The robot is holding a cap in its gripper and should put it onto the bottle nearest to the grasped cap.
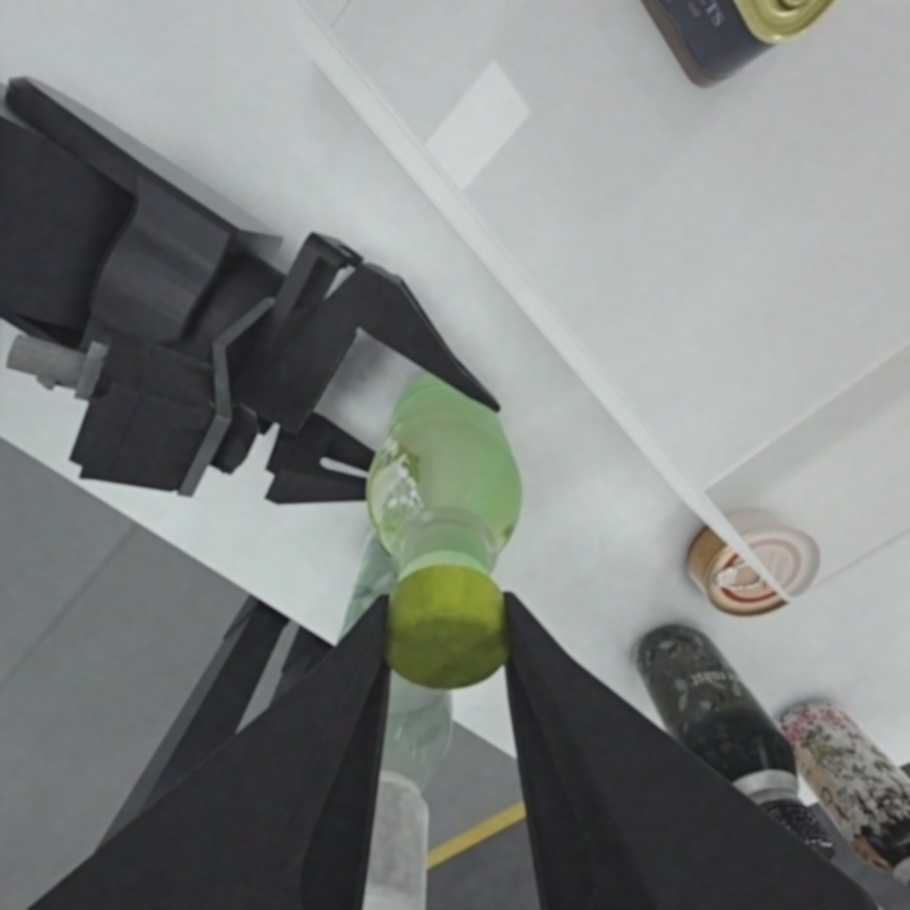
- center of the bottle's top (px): [445, 590]
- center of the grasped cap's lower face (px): [446, 607]
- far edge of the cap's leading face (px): [447, 644]
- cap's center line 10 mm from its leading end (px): [446, 641]
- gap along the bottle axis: 4.3 mm
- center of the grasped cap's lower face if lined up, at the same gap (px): [445, 602]
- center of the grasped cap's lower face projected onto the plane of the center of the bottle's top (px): [446, 595]
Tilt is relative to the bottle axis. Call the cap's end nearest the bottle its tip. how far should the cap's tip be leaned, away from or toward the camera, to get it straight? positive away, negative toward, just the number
+6°
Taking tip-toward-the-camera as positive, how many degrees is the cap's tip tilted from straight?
6 degrees
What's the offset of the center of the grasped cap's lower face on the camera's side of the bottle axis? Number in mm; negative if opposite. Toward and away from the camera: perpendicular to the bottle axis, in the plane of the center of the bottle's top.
-1.7
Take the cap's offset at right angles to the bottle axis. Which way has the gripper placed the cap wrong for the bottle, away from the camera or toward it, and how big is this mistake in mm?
Away from the camera, 1.7 mm.
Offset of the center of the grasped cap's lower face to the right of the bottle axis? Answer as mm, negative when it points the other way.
0.3
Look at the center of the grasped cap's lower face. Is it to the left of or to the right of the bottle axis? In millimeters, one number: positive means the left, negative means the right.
-0.3
